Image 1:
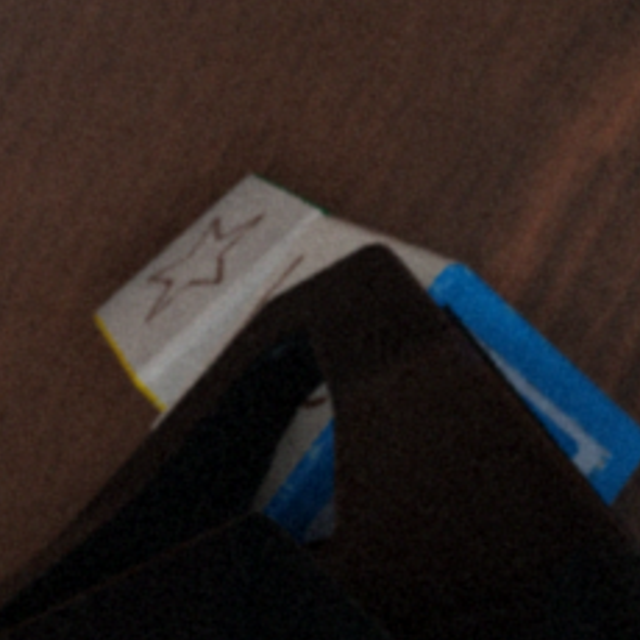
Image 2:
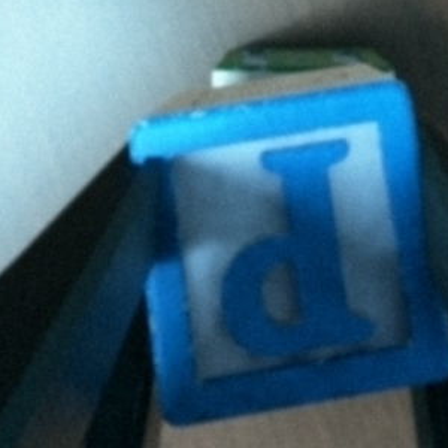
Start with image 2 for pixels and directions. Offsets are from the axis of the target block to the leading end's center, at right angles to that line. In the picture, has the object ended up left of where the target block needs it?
Yes
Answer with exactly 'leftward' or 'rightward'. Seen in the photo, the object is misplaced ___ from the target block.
leftward
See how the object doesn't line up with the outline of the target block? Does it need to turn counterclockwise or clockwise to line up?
clockwise
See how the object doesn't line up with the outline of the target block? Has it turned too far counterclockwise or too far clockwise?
counterclockwise
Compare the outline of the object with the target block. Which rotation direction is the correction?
Clockwise
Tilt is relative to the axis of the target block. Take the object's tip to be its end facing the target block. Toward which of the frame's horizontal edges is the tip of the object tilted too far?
Toward the bottom edge
